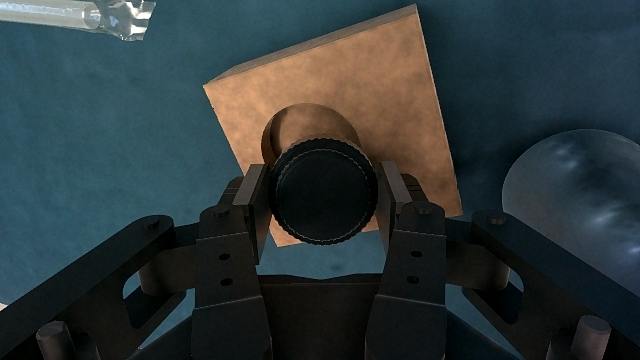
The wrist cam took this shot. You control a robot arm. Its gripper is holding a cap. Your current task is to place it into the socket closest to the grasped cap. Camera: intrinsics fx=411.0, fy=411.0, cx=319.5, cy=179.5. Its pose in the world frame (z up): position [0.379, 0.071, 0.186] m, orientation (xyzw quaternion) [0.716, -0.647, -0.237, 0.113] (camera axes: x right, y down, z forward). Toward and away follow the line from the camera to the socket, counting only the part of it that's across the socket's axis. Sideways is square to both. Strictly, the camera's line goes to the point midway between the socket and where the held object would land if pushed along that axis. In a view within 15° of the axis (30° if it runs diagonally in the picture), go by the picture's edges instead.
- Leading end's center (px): [323, 183]
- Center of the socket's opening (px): [310, 152]
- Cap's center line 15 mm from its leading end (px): [323, 194]
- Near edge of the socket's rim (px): [329, 107]
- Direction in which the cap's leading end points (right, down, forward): [0.01, -0.24, 0.97]
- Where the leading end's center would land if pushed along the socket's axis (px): [327, 174]
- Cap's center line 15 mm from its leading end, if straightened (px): [315, 203]
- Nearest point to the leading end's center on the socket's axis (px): [305, 161]

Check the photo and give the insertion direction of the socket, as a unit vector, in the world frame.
[0.00, 0.00, -1.00]

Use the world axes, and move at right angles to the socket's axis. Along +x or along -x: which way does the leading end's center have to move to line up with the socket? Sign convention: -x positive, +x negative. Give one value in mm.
-9

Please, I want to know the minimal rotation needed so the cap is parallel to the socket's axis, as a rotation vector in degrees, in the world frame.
[-10, -15, 0]

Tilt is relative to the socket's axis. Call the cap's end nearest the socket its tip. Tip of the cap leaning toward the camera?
No

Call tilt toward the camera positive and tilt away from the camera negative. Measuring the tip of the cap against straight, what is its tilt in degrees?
-17.7°

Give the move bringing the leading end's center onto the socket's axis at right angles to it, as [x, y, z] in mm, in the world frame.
[8.9, 7.5, 0.0]

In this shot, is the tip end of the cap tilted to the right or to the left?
It's tilted to the left.

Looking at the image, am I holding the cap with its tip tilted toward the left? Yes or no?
Yes

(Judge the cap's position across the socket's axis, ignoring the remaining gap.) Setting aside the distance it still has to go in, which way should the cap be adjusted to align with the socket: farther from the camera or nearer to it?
Nearer

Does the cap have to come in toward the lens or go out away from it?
in

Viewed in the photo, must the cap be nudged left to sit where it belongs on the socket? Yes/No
Yes

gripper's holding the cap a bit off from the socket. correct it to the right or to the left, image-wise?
to the left
